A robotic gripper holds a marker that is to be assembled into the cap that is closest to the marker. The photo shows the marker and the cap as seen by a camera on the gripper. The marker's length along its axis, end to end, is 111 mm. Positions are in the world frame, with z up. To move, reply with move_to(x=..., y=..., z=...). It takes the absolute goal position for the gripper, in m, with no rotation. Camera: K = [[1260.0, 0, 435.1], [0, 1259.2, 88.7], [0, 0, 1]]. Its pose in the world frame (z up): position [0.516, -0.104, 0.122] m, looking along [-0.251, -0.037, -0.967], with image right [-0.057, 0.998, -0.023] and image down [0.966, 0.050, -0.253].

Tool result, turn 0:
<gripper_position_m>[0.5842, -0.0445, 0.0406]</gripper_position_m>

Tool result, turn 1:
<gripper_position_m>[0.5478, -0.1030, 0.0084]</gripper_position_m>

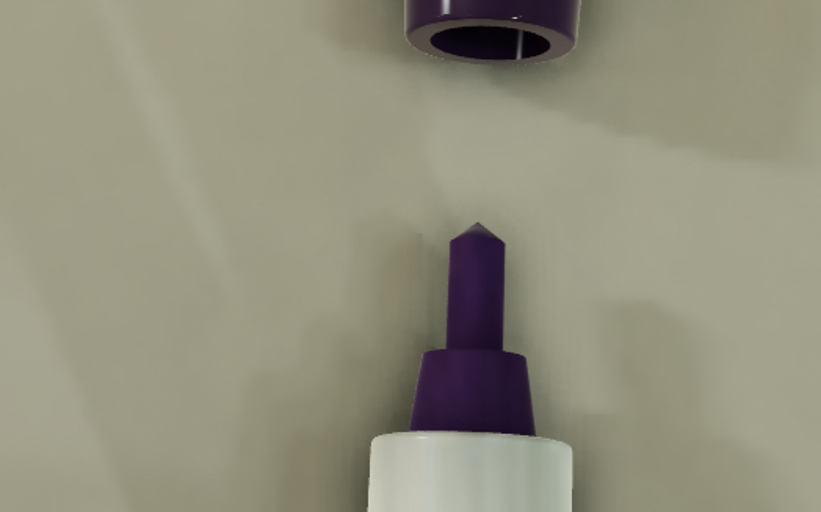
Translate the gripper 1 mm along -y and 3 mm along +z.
move_to(x=0.5478, y=-0.1040, z=0.0114)
